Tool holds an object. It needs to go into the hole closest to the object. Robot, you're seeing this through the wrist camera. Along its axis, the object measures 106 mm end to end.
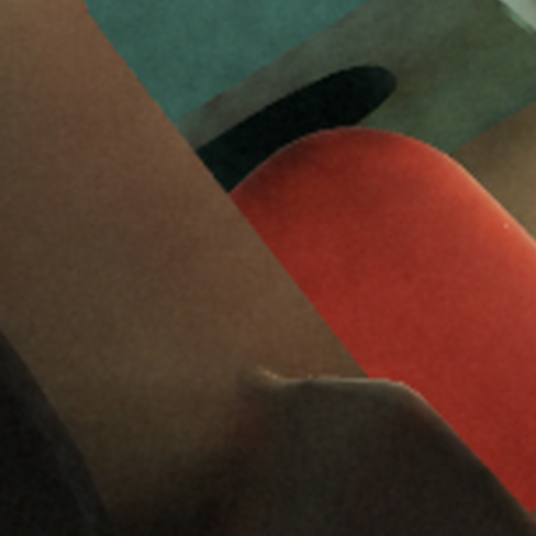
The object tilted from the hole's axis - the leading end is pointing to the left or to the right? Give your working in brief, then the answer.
Leading end at [268, 178]
30 mm back along its center line: [430, 393]
If it were straight, that would be at [393, 425]
The difference has a component of 46.1 px to the right
At about 9.72 px/mm, that's 46.1 / 9.72 = 4.7 mm
Its tail end leans asin(4.7 / 30) = 9° that way, so its leading end points to the left
Answer: left
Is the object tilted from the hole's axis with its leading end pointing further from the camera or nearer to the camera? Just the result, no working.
further
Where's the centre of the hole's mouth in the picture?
[247, 157]
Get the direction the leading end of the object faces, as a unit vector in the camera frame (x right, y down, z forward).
[-0.58, -0.73, 0.35]
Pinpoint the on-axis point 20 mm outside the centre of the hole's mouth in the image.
[330, 320]
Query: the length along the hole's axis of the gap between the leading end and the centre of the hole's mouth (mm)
2.6 mm
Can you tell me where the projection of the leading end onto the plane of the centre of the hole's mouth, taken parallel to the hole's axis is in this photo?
[257, 157]
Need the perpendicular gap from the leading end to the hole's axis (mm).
2.2 mm
